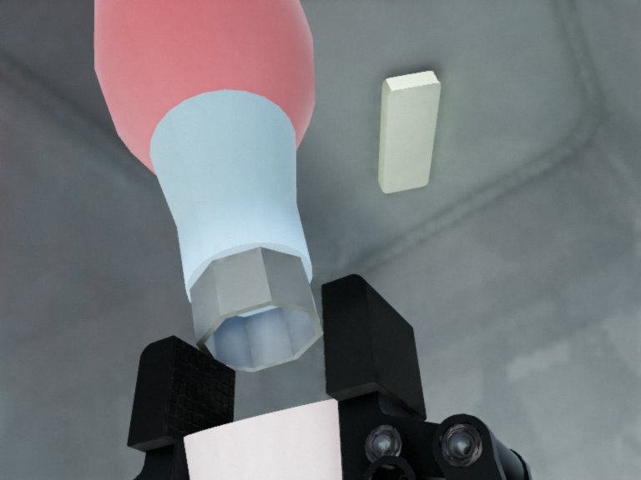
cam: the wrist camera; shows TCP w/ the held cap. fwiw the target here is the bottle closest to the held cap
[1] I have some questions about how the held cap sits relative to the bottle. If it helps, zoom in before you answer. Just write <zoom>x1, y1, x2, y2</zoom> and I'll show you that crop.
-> <zoom>80, 140, 420, 480</zoom>
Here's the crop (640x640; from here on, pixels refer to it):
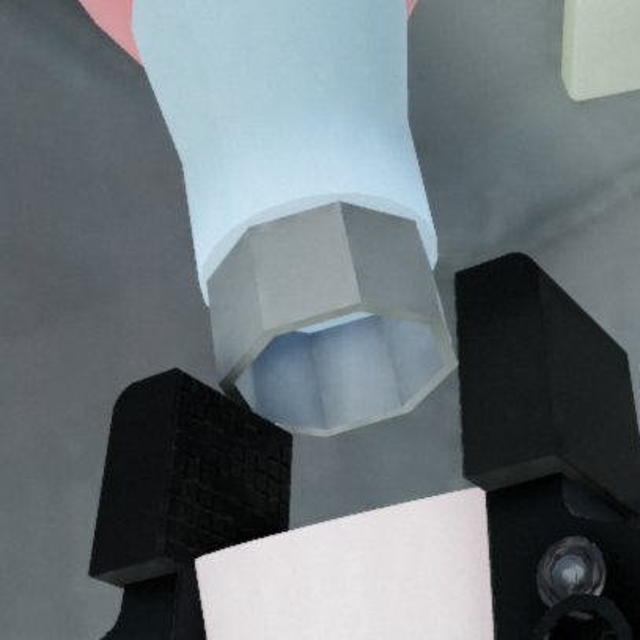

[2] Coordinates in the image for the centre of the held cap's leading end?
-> (371, 518)

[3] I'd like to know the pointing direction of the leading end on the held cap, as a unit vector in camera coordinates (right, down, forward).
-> [-0.23, -0.93, 0.29]

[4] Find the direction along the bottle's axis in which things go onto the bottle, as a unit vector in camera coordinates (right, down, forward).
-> [-0.23, -0.75, 0.62]

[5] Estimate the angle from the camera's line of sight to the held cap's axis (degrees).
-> 87.8 degrees

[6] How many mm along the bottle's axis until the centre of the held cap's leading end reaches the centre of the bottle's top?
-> 19.6 mm

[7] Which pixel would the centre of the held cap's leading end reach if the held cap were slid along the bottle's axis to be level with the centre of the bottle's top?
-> (333, 331)

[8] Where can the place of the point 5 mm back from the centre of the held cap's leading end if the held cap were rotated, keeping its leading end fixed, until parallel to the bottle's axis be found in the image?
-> (382, 574)

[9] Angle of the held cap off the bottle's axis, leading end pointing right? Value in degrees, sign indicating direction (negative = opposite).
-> -0.4

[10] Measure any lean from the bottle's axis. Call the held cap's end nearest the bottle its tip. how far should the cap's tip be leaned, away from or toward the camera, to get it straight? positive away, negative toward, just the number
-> +22.2°

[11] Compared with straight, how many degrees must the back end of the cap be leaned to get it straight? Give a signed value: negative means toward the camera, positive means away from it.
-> -22.2°

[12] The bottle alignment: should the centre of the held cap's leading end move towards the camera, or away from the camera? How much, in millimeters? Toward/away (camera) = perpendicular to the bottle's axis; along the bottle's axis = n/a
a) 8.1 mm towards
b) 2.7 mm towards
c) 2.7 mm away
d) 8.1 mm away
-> d
